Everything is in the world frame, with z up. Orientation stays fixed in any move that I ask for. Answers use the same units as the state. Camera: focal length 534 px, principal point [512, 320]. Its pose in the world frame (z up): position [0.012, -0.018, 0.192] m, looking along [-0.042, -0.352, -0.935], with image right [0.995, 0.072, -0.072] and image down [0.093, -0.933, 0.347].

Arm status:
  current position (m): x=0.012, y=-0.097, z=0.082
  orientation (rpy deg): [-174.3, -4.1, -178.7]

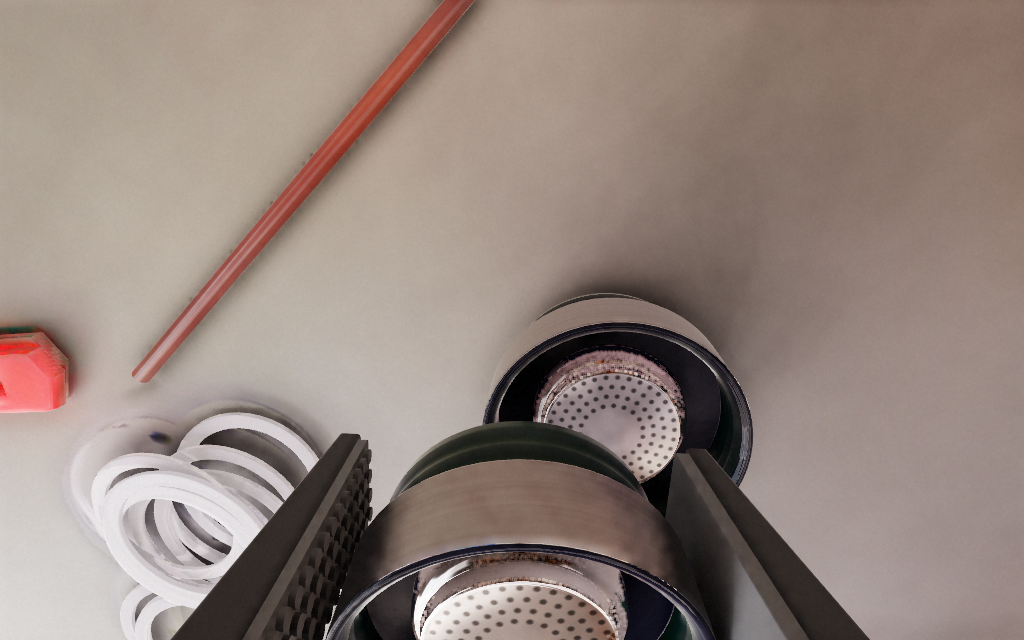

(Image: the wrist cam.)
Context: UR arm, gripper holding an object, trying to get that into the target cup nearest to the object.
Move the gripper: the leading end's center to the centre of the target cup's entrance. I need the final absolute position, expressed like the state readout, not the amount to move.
x=0.034, y=-0.084, z=0.065
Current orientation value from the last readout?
[-174.3, -4.1, -178.7]
